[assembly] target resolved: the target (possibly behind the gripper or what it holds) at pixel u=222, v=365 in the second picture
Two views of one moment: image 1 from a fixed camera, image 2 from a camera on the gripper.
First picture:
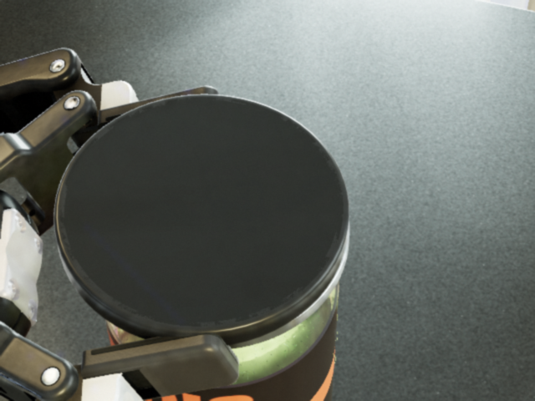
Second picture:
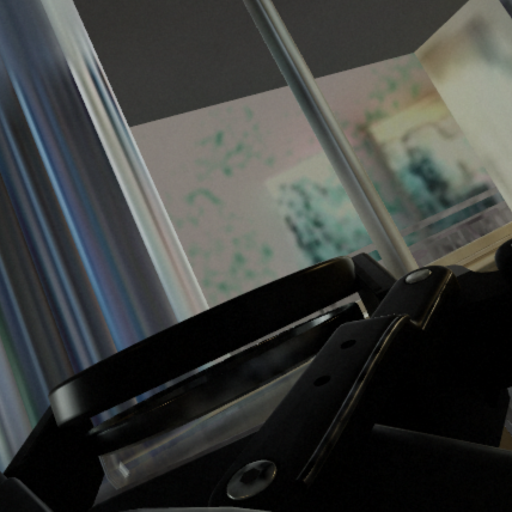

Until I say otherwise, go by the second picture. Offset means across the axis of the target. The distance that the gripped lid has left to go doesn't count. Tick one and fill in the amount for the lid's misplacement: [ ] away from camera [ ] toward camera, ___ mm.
Toward camera, 3.5 mm
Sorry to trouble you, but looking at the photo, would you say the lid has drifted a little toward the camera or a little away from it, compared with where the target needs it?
toward
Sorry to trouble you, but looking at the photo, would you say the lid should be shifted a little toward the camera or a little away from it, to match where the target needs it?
away
